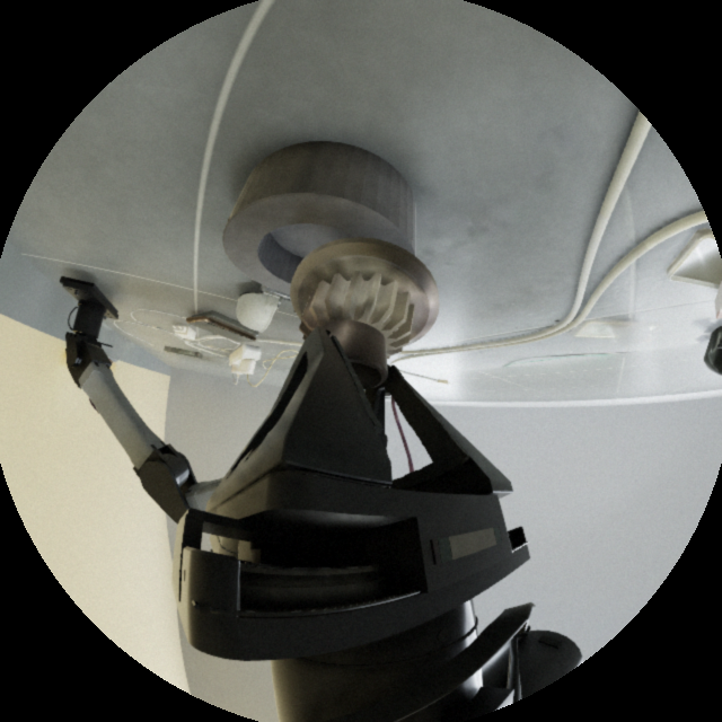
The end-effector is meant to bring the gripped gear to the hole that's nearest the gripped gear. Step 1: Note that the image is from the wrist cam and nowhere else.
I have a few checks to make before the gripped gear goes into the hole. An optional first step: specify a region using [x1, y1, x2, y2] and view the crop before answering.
[170, 0, 600, 430]
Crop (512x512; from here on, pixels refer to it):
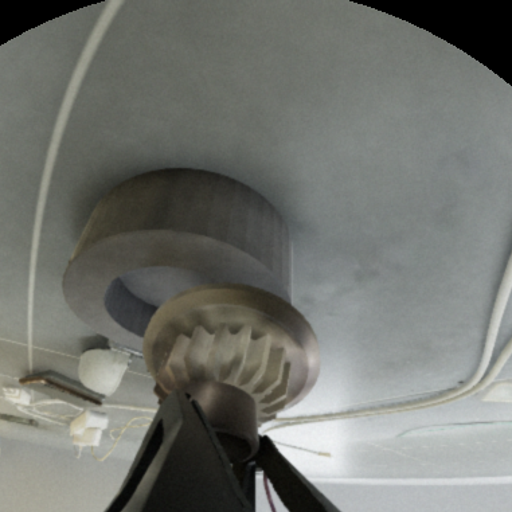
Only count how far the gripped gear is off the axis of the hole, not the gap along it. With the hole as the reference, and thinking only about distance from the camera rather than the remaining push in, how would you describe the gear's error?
Closer to the camera than the target
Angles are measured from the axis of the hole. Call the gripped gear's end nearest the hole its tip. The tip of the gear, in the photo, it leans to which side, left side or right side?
right
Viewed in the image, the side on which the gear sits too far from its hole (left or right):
Right
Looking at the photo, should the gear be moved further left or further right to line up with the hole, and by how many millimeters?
Further left, 31 mm
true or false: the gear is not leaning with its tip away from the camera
false
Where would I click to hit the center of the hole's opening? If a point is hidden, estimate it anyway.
[174, 314]
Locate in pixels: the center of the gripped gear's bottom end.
[230, 358]
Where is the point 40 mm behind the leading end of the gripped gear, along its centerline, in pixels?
[216, 434]
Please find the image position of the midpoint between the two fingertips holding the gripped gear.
[214, 422]
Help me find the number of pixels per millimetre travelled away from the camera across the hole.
0.9
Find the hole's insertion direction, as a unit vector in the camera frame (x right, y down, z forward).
[0.10, -0.98, 0.18]
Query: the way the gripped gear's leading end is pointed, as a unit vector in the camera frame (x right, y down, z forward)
[0.14, -0.85, 0.50]
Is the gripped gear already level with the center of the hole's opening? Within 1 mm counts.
no
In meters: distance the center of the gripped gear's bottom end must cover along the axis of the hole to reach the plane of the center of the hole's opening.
0.033 m
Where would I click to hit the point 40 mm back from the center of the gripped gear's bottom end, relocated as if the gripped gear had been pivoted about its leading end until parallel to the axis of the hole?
[221, 446]
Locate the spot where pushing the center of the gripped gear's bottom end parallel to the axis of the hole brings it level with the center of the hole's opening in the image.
[237, 297]
